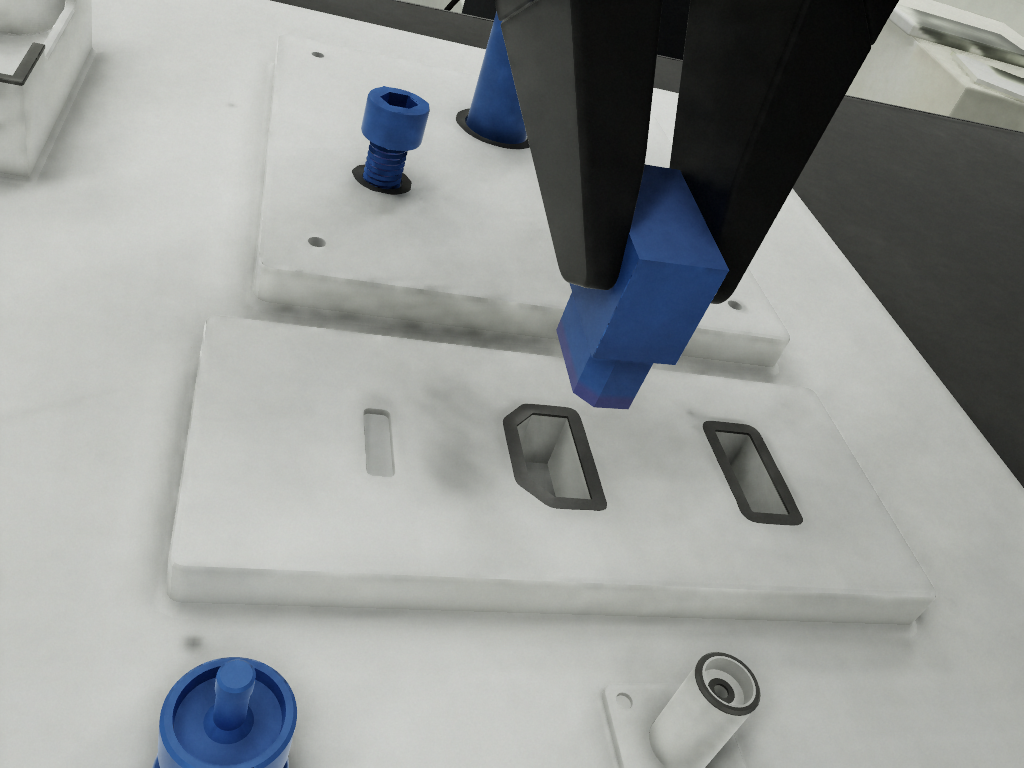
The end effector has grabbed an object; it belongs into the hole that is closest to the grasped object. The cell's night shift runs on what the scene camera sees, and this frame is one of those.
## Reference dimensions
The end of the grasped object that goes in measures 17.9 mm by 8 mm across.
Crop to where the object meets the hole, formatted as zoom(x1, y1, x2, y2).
zoom(300, 40, 840, 580)
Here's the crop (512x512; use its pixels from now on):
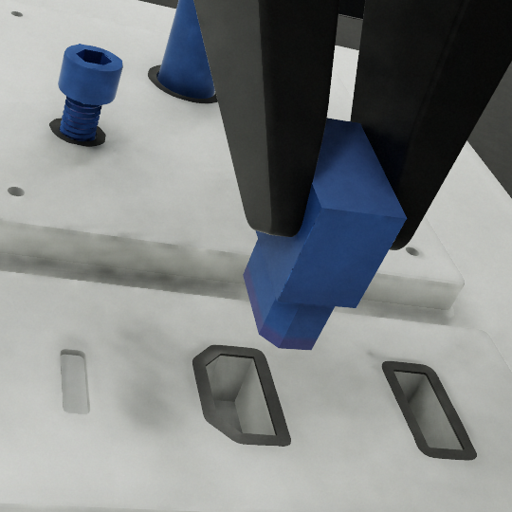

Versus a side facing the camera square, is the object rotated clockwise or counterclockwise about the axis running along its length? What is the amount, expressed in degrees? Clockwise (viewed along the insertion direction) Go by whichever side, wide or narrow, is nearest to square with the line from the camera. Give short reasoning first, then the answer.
Across its leading end, its midline runs from (250, 303) to (297, 308)
Square to the camera, that would run from (250, 295) to (297, 316)
So it's rolled about 29° counterclockwise
=> counterclockwise, 29°

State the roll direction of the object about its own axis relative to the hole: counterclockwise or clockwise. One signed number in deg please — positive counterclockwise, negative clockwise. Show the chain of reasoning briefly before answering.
Across its leading end, its midline runs from (250, 303) to (297, 308)
Matched to the hole, that would run from (250, 303) to (297, 308)
So it's rolled about 0°
=> 0

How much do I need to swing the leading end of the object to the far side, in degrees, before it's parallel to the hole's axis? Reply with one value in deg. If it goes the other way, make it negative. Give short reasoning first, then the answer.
If it were straight, the object would be seen about 55° from end-on
It's seen about 50° from end-on
Its upper end leans 55 - 50 = 5° to the near side, so its leading end points to the far side
=> -5

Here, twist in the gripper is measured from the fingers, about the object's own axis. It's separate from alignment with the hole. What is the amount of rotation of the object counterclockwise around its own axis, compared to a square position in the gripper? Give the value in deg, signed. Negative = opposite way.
0

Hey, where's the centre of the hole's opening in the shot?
(238, 392)

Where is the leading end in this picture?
(274, 305)

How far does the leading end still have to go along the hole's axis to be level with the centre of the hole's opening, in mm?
19.3 mm

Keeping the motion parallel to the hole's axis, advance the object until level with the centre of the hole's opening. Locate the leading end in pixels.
(236, 392)
